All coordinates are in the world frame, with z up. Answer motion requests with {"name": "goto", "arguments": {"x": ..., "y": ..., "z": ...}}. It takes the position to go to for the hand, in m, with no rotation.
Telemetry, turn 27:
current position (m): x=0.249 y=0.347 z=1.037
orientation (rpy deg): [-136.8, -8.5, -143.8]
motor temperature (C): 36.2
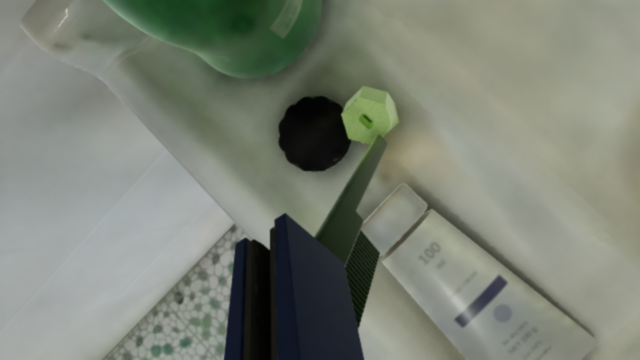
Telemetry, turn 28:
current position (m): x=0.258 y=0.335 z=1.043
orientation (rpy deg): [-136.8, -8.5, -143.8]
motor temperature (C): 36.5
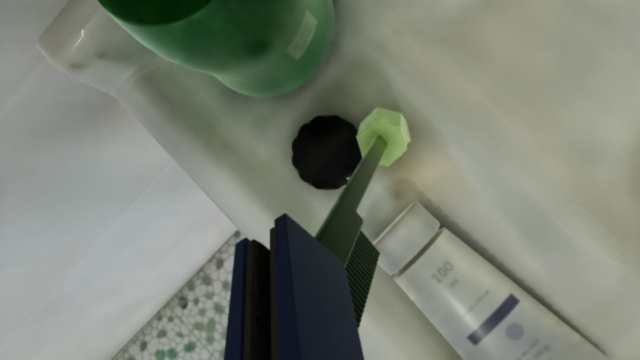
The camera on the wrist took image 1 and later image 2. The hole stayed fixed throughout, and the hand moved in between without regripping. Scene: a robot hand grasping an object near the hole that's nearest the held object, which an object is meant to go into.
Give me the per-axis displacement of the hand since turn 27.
x=0.009 y=-0.012 z=0.006
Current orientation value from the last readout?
[-136.8, -8.5, -143.8]
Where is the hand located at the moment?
x=0.258 y=0.335 z=1.043
